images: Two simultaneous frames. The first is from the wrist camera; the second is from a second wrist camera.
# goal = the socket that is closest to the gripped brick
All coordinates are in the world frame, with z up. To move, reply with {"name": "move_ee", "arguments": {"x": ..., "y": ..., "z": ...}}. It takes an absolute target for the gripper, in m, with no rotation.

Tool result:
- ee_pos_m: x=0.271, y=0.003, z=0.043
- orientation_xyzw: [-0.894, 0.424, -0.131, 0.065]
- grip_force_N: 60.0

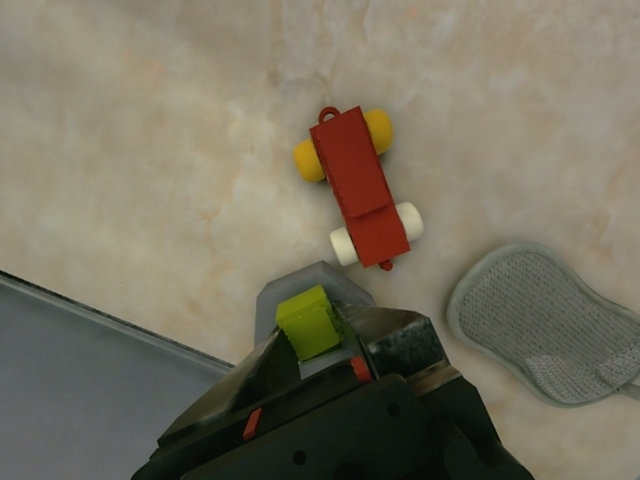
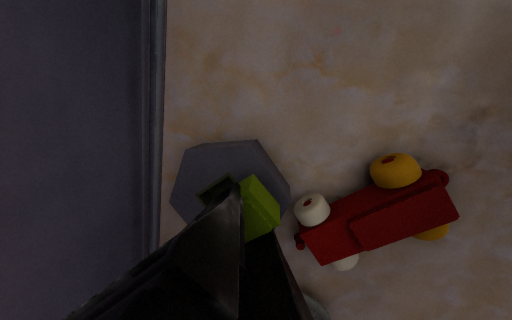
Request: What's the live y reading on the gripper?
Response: 0.003
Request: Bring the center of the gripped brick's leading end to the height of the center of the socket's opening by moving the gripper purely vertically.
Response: {"name": "move_ee", "arguments": {"x": 0.271, "y": 0.003, "z": 0.037}}
